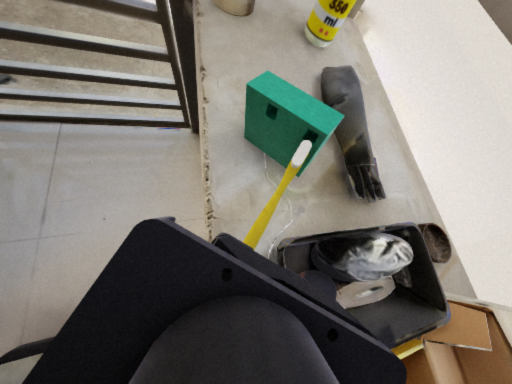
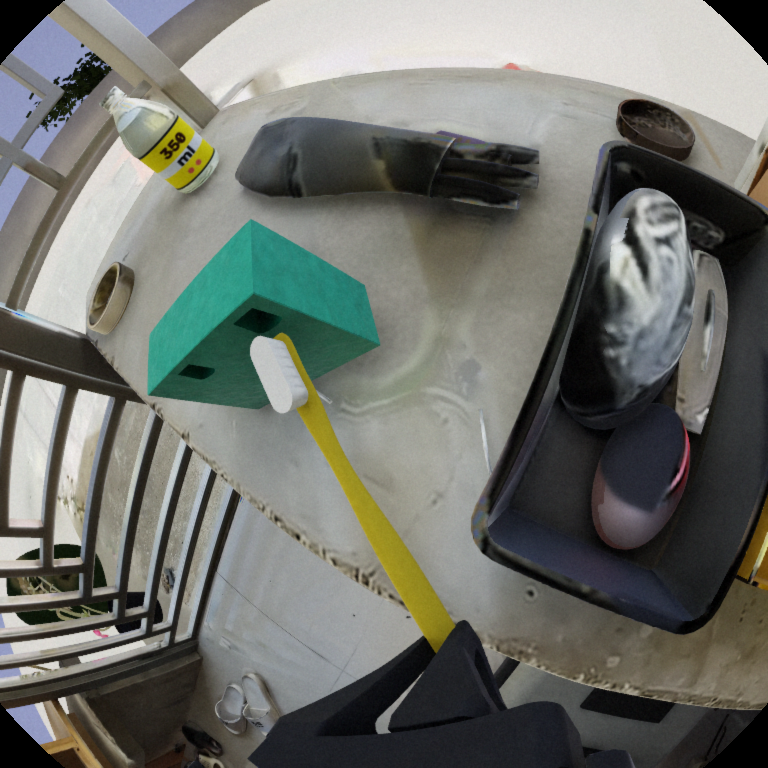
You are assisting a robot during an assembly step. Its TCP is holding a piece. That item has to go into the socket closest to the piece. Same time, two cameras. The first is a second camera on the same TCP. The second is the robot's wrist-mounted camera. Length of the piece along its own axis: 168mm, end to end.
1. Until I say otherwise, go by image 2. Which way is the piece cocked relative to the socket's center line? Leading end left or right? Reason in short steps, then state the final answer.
Leading end at [267, 337]
50 mm back along its center line: [326, 459]
If it were straight, that would be at [286, 471]
The difference has a component of 41.6 px right
At about 2.96 px/mm, that's 41.6 / 2.96 = 14.1 mm
Its back end leans asin(14.1 / 50) = 16° that way, so its leading end points left
Final answer: left
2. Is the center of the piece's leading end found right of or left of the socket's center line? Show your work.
Leading end at [267, 337], socket at [258, 321]
Gap along the axis ≈ 7.6 mm
Pushed straight in, it lands at [265, 320]
Its miss has a component of 6.6 px right
Scale that way ≈ 2.56 px/mm
Offset = 6.6 / 2.56 = 2.6 mm
Final answer: right
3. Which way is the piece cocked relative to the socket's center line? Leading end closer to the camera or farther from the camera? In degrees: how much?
2 deg closer
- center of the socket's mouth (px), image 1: [310, 137]
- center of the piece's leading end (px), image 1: [307, 143]
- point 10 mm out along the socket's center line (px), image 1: [305, 142]
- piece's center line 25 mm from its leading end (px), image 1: [295, 163]
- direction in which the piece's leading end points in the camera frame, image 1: [0.52, -0.84, 0.19]
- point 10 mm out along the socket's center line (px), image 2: [260, 344]
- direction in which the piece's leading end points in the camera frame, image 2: [-0.48, -0.86, 0.17]
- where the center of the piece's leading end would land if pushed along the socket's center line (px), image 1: [311, 139]
